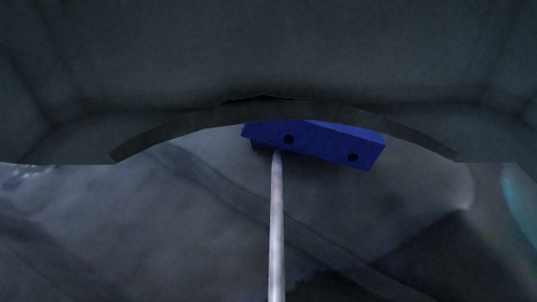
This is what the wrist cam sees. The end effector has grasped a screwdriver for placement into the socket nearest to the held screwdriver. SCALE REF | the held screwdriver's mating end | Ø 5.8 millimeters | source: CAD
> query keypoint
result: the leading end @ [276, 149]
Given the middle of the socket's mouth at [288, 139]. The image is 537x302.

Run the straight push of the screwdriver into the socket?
No. Tilt the screwdriver's back end 4° away from the viewer, pivoting on its leading end. Shift the screwdriver 7.3 mm to the right and 2.3 mm toward the viewer. Then slide it straight in.
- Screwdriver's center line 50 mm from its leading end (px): [277, 208]
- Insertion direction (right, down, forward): [0.03, -0.59, 0.81]
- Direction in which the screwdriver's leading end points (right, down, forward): [0.02, -0.54, 0.84]
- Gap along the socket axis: 7.5 mm
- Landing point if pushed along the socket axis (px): [276, 142]
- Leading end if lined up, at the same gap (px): [289, 146]
